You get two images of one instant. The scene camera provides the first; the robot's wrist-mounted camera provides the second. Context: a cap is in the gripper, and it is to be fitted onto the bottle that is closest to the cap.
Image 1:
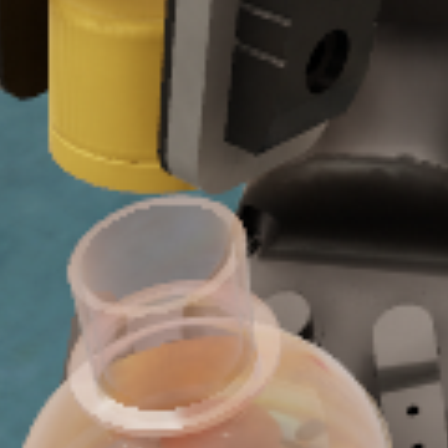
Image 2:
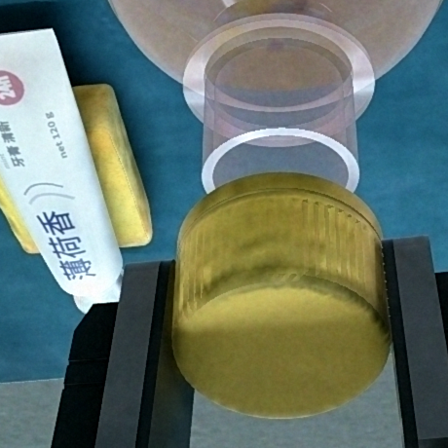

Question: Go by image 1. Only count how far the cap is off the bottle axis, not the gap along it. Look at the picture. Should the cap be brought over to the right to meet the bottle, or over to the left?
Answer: left

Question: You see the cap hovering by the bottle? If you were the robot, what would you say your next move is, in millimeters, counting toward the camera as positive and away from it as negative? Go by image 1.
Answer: +2.3 mm

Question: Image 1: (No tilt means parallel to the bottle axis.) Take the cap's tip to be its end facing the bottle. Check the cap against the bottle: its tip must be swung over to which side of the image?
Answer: Right

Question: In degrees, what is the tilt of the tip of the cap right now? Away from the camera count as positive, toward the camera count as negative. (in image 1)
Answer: -6°
